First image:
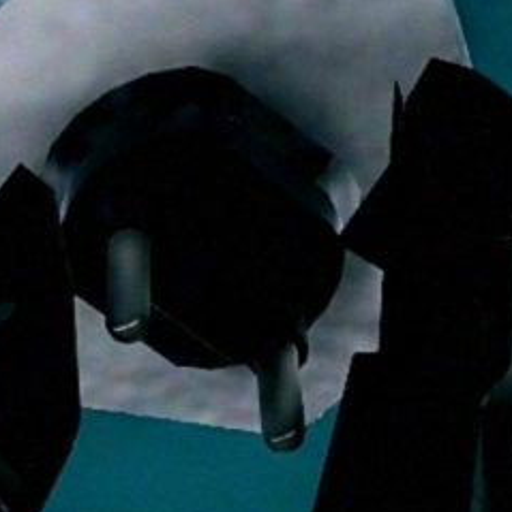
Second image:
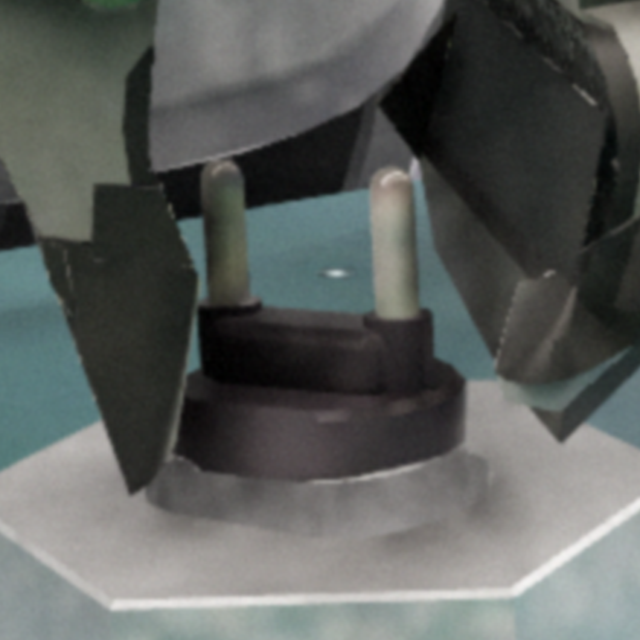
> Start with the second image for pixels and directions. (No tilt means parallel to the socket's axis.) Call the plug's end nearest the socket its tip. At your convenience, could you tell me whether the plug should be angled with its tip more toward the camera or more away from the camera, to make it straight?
Away

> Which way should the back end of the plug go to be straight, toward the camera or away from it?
Toward the camera, by 4°.
